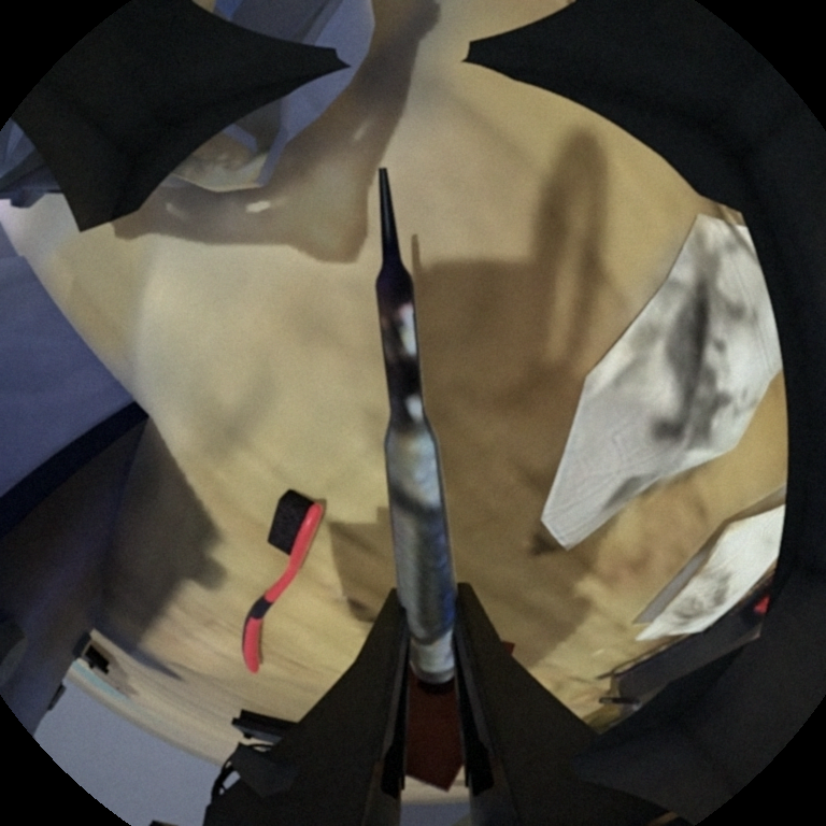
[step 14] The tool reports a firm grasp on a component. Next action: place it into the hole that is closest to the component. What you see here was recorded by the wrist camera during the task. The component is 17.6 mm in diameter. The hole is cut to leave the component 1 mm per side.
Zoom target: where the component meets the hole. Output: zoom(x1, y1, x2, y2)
zoom(320, 570, 530, 780)
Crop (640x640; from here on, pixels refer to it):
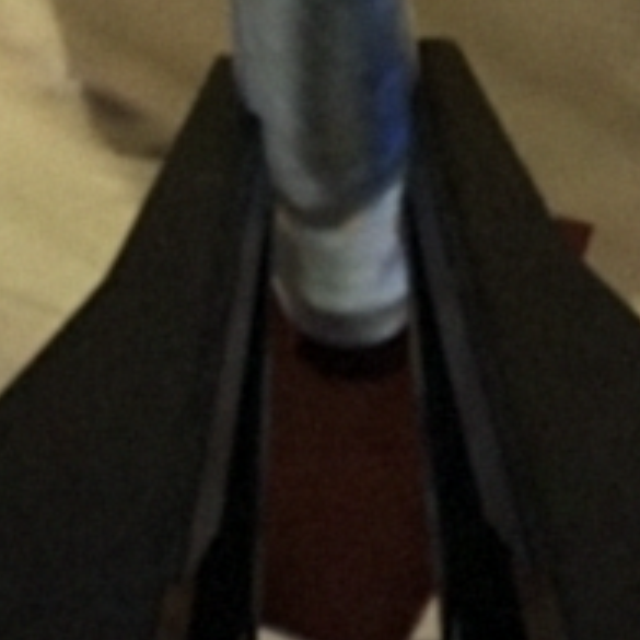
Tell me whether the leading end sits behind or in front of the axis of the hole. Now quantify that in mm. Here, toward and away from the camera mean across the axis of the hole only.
4.5 mm in front
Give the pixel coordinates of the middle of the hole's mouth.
[358, 320]
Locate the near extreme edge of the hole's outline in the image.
[365, 381]
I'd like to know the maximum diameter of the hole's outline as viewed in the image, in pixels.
141
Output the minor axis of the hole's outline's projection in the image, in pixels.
117
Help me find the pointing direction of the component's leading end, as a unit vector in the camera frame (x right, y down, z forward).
[0.09, 0.91, 0.39]
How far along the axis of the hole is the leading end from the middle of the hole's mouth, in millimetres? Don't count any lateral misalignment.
22.1 mm
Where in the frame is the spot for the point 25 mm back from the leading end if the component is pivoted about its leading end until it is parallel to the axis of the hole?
[339, 191]
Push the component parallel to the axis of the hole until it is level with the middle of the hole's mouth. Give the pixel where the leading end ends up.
[358, 348]
